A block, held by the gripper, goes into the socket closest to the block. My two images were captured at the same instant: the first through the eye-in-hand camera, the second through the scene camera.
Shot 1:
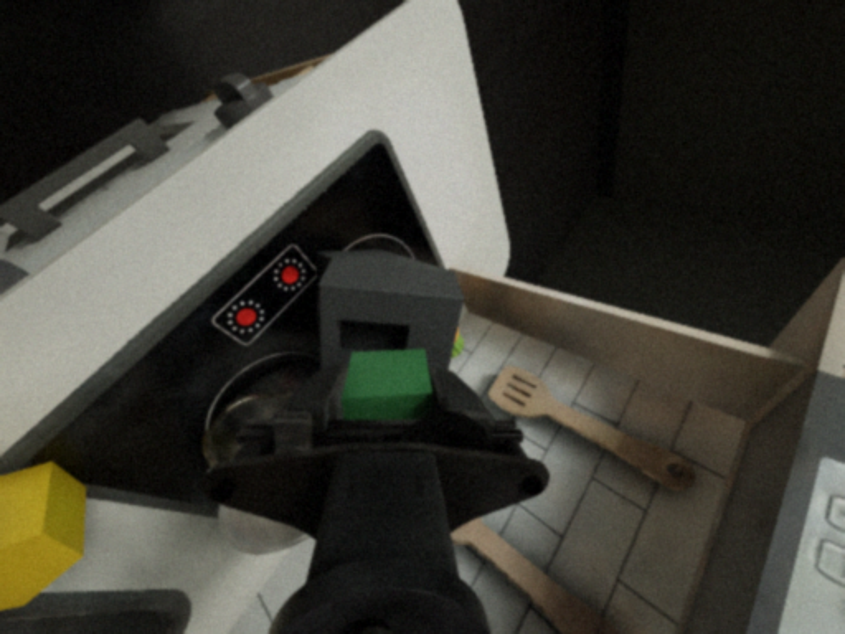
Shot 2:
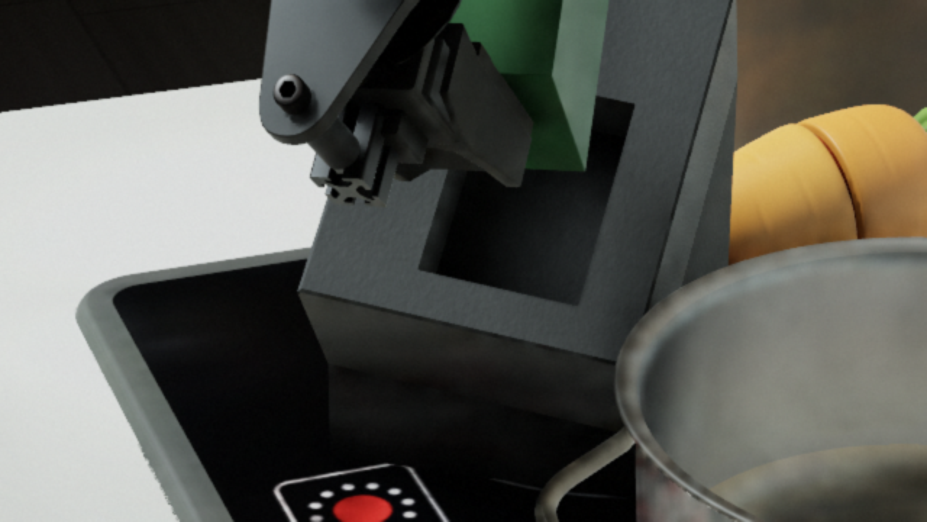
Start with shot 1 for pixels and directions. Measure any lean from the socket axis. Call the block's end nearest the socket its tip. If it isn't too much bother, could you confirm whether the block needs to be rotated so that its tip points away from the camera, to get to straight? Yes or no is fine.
No
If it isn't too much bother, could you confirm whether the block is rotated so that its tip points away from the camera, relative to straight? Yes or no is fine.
Yes
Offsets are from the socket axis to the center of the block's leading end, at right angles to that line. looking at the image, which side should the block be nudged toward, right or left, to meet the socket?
left
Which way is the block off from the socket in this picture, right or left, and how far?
Right, 11.0 mm
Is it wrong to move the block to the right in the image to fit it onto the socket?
Yes
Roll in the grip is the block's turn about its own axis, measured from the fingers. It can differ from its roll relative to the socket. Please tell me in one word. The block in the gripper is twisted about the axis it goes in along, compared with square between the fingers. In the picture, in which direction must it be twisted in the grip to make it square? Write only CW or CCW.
CW
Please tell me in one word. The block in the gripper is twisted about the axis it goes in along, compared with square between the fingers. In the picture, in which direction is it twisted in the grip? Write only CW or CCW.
CCW
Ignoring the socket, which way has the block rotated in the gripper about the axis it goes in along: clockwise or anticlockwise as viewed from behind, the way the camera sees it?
anticlockwise
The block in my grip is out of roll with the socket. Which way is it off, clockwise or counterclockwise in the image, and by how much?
Counterclockwise, by 8°.
